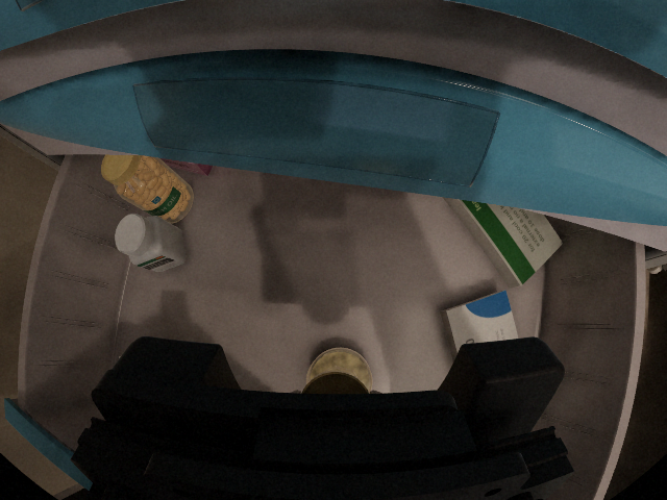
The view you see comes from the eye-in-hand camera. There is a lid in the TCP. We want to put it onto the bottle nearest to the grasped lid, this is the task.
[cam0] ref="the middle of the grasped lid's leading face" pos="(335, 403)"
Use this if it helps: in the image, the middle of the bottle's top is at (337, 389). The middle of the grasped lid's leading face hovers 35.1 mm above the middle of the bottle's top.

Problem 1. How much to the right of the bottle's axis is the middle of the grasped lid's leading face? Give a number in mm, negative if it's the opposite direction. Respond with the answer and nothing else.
0
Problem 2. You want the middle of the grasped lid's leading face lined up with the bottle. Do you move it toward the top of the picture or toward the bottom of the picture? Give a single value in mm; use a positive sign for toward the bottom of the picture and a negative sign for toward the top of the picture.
0
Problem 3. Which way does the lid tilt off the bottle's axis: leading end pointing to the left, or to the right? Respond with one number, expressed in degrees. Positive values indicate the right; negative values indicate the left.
-4
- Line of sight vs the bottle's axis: 13°
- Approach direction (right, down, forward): [0.06, 0.21, 0.98]
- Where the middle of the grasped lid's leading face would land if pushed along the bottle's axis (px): (337, 389)
